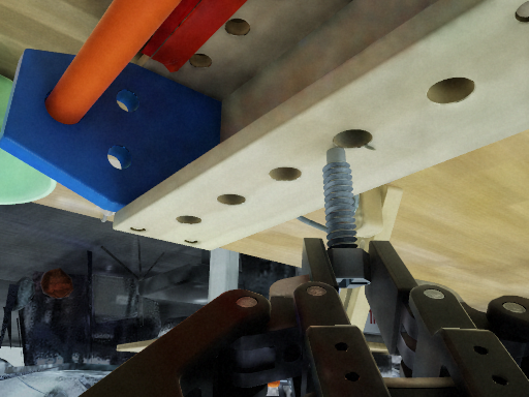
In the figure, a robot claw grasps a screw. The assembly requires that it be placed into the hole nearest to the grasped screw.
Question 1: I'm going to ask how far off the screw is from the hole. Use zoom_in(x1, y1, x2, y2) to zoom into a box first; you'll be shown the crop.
zoom_in(240, 90, 410, 260)
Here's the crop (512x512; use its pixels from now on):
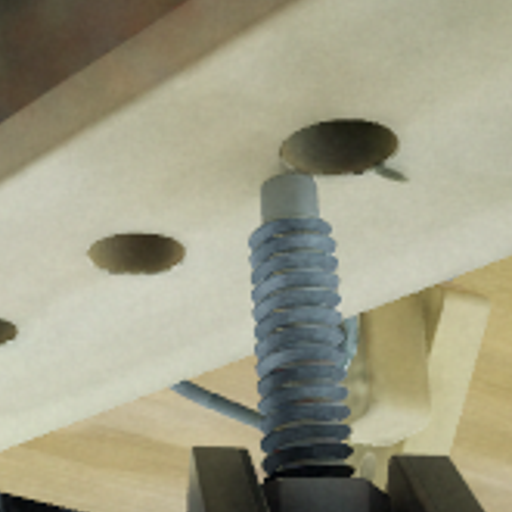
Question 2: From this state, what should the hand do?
Shift the screw 6.7 mm to the right and 2.8 mm nearer to the camera. Then guide it straight in.
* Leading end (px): (288, 184)
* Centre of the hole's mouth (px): (339, 149)
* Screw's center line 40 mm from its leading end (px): (309, 489)
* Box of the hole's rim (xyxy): [282, 120, 397, 176]
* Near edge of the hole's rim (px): (338, 120)
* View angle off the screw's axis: 63 degrees
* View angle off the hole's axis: 61 degrees
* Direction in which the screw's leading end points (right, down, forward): [-0.01, -0.93, 0.37]
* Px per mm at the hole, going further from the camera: 3.9
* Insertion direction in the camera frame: [0.01, -0.92, 0.38]
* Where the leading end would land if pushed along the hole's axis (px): (287, 164)
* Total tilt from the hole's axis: 1 degree
